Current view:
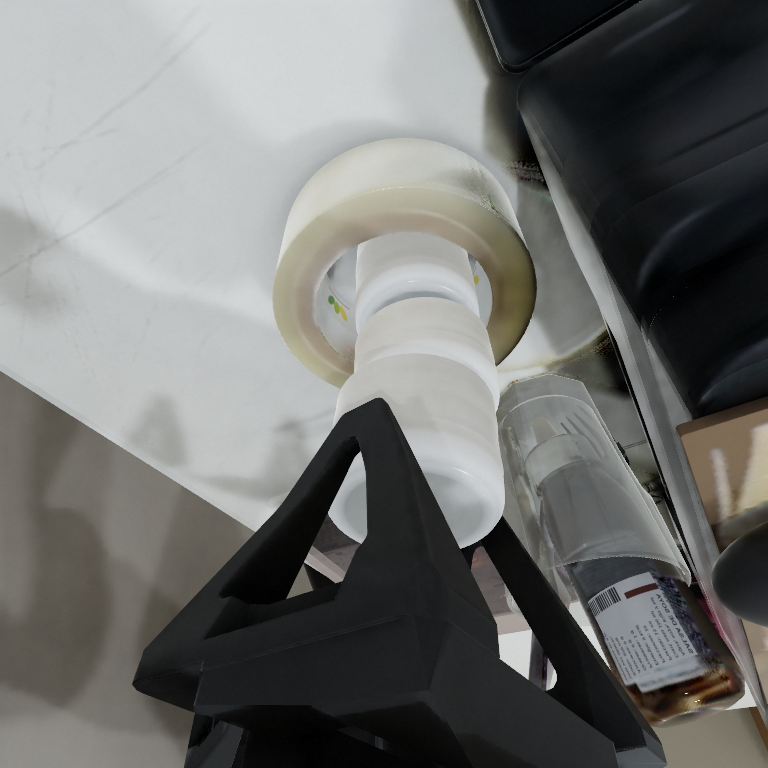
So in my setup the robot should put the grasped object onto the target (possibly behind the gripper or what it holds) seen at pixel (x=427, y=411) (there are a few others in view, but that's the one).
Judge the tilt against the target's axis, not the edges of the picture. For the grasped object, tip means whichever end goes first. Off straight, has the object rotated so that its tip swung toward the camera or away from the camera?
Away from the camera
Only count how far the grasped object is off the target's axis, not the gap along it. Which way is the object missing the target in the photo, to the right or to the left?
It's missing it to the left.
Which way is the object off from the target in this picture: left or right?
left
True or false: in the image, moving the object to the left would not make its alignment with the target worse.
False
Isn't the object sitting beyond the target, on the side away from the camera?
No
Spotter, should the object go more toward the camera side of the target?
No
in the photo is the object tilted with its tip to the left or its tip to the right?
right
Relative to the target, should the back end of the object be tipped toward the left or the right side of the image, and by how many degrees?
Toward the right side, 4 degrees
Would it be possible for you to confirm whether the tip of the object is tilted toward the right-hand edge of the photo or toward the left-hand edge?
It is tilted toward the right-hand edge.
